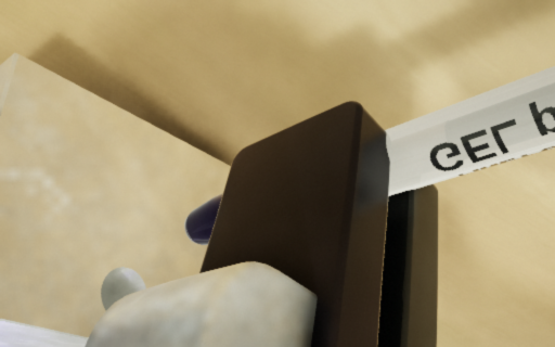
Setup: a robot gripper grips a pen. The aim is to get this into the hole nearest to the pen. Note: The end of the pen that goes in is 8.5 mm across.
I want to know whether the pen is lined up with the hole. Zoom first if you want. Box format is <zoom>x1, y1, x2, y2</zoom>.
<zoom>30, 97, 280, 347</zoom>
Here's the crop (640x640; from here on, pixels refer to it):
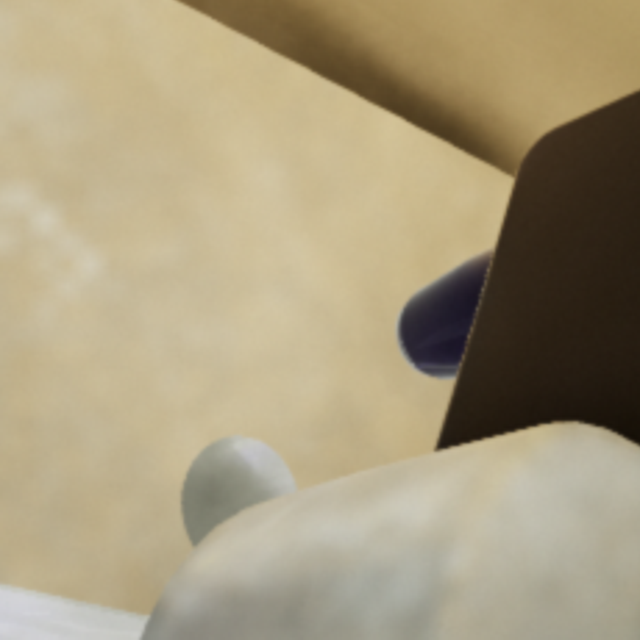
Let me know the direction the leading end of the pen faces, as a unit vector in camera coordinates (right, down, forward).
[-0.76, 0.28, 0.59]
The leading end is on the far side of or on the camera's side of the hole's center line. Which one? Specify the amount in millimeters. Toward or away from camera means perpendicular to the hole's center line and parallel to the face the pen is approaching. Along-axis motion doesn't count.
4 mm to the camera's side
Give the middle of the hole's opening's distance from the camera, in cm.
12.2 cm
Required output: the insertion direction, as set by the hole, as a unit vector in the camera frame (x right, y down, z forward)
[-0.75, 0.29, 0.60]
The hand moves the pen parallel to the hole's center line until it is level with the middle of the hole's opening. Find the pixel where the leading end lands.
(176, 424)
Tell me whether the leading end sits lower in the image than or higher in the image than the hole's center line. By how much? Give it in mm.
7 mm higher
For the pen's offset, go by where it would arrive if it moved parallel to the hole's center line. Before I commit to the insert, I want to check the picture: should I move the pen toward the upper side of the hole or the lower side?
Move it toward the lower side in the picture.
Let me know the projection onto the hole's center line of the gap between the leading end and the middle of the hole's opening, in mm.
27
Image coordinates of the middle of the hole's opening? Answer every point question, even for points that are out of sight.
(242, 505)
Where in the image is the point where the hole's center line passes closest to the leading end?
(490, 436)
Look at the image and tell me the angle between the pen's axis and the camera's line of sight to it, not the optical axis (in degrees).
45
